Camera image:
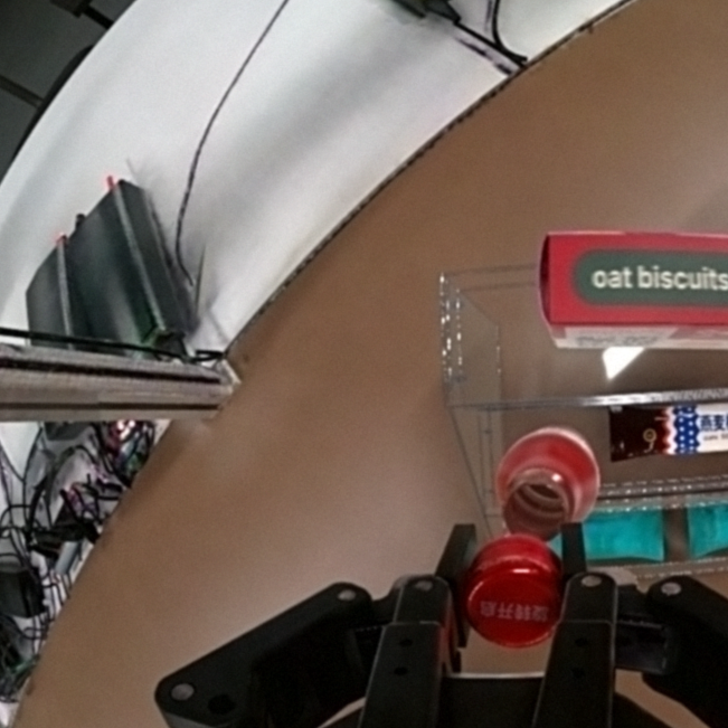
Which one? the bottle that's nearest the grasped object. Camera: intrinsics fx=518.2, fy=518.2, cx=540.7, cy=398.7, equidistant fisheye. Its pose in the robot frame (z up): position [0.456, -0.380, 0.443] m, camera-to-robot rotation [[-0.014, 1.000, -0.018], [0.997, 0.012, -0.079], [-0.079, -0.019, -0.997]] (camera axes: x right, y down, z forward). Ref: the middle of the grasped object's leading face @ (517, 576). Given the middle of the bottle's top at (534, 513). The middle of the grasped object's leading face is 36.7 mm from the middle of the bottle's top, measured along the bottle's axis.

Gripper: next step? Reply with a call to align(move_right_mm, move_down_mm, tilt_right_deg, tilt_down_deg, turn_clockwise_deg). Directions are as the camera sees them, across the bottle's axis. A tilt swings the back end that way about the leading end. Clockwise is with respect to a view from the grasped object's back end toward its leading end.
align(1.6, -11.6, -5, -11, 0)
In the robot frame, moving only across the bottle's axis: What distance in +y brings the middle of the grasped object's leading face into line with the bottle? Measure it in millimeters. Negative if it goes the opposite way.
1
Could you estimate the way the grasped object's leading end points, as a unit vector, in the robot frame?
[-0.19, -0.08, -0.98]
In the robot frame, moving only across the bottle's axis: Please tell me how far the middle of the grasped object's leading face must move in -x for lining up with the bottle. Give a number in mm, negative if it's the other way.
12
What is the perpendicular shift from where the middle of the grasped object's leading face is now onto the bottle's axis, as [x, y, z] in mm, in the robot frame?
[-11.7, 1.4, 0.0]
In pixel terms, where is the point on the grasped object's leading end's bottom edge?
(518, 615)
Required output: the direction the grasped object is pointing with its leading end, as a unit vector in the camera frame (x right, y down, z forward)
[0.00, -0.17, 0.99]
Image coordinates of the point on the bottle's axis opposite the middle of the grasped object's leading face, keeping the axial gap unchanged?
(522, 538)
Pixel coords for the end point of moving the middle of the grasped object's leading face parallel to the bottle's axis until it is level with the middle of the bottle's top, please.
(529, 544)
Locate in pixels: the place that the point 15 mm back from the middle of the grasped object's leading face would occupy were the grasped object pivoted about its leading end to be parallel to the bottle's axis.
(510, 593)
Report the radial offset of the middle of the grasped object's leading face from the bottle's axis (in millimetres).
12 mm
